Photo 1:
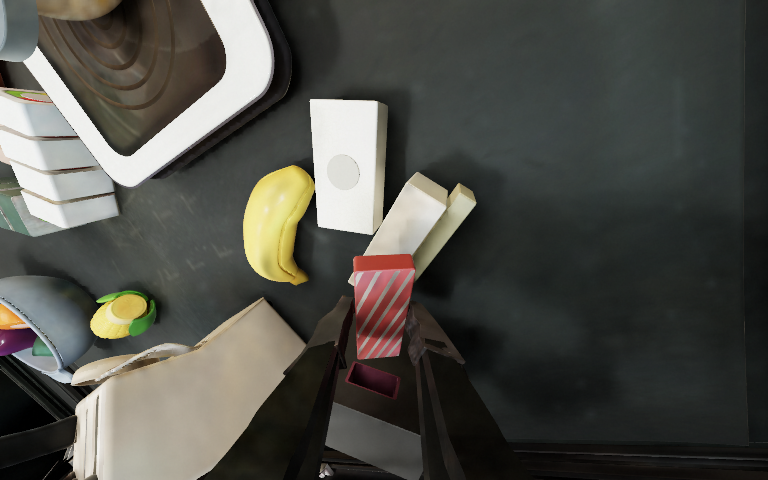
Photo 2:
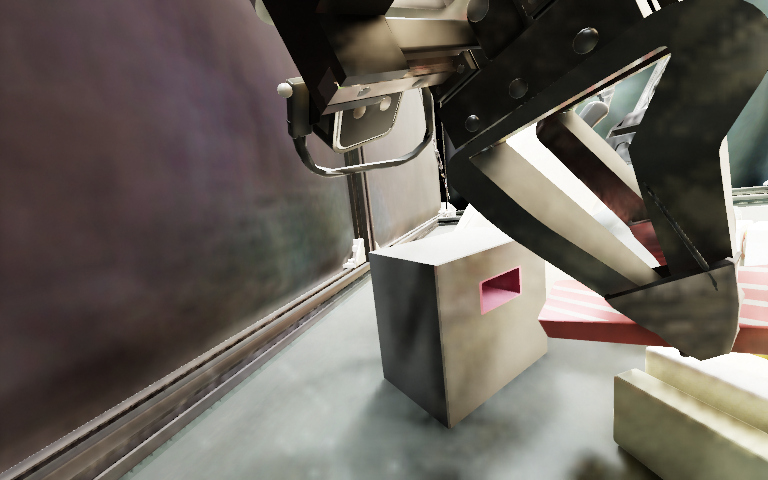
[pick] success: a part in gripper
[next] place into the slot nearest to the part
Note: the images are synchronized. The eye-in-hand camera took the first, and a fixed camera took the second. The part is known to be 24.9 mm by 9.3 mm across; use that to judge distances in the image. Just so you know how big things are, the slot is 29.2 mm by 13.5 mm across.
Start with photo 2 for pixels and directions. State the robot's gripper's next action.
Tilt the part's back end 14.3° toward the bottom of the picture and 4.0° to the far side, pivoting on its leading end. Twist it 22.7° clockwise, as seen from its back end. Move the part 3.1 mm toward the top of the picture and 3.0 mm to the near side. Then push it straight in.
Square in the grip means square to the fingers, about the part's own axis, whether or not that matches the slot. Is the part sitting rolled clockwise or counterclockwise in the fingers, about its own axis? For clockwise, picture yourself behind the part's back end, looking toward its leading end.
Counterclockwise
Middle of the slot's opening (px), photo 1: [373, 379]
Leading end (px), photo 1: [377, 350]
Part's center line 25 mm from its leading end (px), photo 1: [379, 328]
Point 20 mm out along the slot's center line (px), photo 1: [378, 357]
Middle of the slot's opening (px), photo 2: [502, 288]
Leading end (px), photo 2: [551, 307]
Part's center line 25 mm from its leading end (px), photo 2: [626, 307]
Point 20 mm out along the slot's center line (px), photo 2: [546, 298]
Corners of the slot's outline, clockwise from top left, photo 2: [481, 283], [519, 267], [520, 293], [483, 312]
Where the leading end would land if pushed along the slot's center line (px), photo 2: [504, 296]
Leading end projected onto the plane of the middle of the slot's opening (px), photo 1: [373, 372]
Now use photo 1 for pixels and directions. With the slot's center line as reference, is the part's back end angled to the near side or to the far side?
Near side
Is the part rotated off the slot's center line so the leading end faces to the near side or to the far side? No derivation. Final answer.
Far side
